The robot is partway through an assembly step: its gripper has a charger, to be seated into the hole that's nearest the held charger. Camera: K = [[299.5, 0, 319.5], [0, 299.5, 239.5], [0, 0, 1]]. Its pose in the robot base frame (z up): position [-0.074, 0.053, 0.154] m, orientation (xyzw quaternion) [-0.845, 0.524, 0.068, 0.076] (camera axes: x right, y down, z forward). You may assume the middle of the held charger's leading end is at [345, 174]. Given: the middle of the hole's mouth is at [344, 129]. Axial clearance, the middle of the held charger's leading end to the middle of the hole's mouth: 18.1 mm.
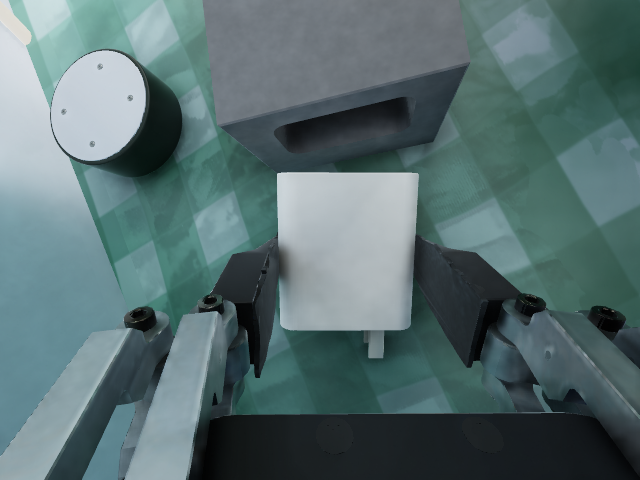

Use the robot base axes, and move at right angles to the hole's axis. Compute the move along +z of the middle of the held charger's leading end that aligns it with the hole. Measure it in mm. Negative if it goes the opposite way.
-0.2

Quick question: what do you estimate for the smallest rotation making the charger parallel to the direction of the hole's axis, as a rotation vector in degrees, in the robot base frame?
[-7, 10, 11]

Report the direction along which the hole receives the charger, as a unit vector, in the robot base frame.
[0.82, 0.57, 0.00]
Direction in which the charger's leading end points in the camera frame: [0.00, -0.99, -0.17]
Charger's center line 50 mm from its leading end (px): [343, 295]

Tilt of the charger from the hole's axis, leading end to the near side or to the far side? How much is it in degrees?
Near side, 13°

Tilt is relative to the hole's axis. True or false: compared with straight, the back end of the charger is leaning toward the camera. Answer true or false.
false

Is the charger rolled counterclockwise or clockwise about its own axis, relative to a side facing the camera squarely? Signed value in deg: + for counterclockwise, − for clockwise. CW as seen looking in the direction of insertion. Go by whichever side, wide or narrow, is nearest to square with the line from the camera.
-5
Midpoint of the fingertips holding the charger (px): [343, 237]
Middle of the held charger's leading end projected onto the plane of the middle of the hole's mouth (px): [338, 130]
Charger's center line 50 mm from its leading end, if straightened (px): [365, 301]
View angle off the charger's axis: 87°

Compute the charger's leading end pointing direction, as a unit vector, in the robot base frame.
[0.89, 0.40, 0.22]

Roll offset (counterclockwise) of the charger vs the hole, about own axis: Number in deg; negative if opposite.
-11

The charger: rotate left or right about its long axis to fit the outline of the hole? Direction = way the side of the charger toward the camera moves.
Left
